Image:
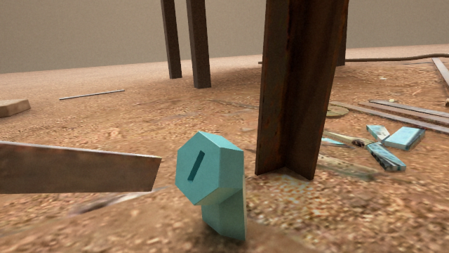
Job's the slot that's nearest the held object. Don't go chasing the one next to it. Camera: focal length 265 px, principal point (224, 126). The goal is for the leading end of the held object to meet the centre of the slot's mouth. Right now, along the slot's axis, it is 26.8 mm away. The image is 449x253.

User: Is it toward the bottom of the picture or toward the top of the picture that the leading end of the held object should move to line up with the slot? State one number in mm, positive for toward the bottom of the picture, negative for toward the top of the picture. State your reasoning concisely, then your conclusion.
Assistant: Leading end at (155, 174), slot at (195, 167)
Gap along the axis ≈ 26.8 mm
Pushed straight in, it lands at (194, 176)
Its miss has a component of 9.1 px toward the bottom of the picture
Scale that way ≈ 1.72 px/mm
Offset = 9.1 / 1.72 = 5.3 mm
Final answer: -5.3

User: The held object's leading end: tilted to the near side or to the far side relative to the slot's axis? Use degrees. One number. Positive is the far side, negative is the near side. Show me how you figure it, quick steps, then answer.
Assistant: If it were straight, the held object would be seen about 56° from end-on
It's seen about 56° from end-on
Its tail end leans 56 - 56 = 0°
Final answer: 0
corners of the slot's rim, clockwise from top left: (200, 149), (205, 153), (191, 184), (187, 180)
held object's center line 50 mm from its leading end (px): (43, 169)
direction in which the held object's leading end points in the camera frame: [0.67, 0.16, 0.72]
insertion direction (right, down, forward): [0.66, 0.18, 0.73]
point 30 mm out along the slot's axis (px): (152, 163)
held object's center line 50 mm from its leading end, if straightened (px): (43, 167)
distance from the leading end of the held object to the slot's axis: 5.3 mm
